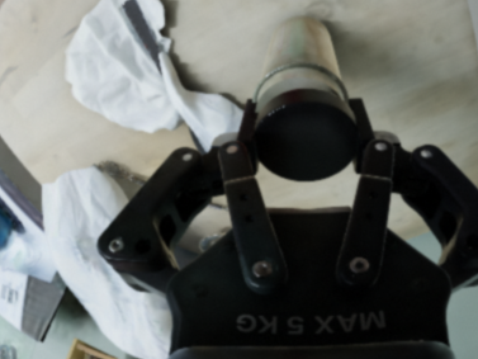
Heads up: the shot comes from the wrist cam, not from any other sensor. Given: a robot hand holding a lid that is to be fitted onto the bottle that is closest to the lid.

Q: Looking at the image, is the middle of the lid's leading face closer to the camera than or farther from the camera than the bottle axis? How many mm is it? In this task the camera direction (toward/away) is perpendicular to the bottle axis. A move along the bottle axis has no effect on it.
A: farther, 6 mm

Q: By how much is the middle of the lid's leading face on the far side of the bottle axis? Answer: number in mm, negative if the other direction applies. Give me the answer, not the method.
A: 6
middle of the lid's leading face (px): (305, 131)
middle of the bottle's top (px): (300, 117)
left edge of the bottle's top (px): (254, 117)
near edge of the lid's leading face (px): (306, 87)
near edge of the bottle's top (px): (299, 77)
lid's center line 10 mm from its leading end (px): (306, 144)
